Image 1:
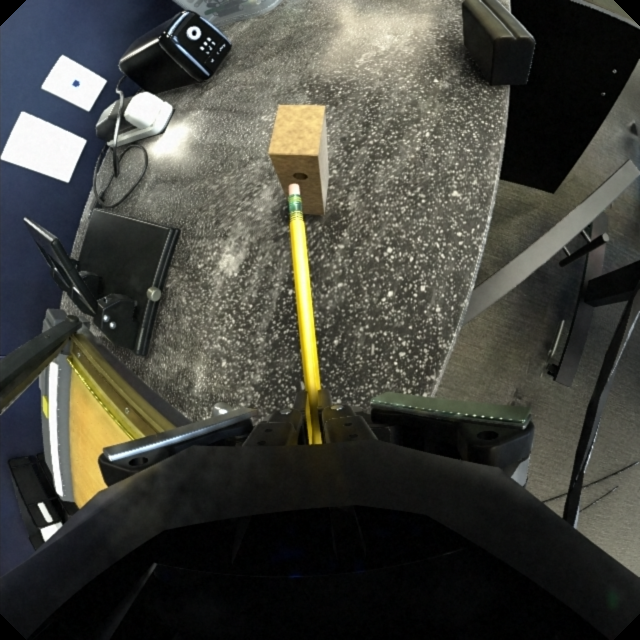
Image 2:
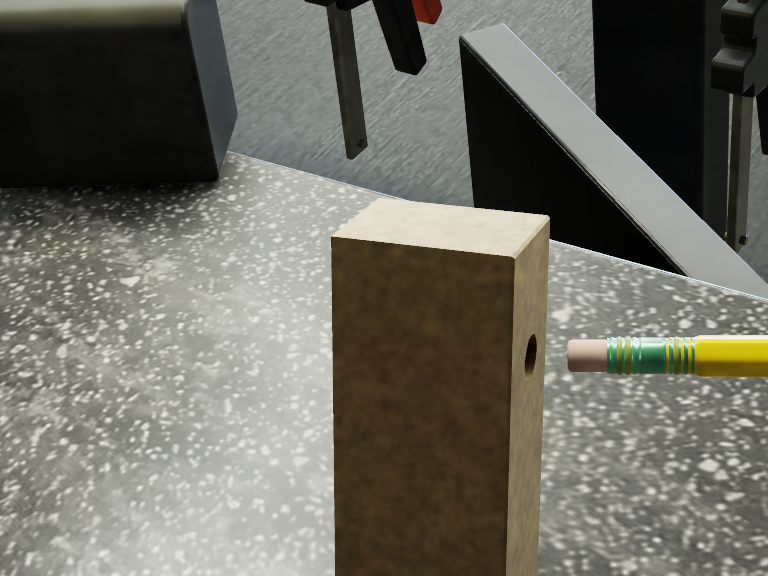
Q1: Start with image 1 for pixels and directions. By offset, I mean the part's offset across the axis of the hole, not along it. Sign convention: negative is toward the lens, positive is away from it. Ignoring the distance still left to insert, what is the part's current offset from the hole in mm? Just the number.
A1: -2
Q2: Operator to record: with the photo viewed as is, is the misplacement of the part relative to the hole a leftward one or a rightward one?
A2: Leftward
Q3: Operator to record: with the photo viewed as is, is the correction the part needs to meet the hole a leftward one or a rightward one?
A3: Rightward
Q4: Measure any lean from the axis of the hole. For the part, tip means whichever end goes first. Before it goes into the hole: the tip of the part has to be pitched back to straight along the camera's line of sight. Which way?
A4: Toward the lens
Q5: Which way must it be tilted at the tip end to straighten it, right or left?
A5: right
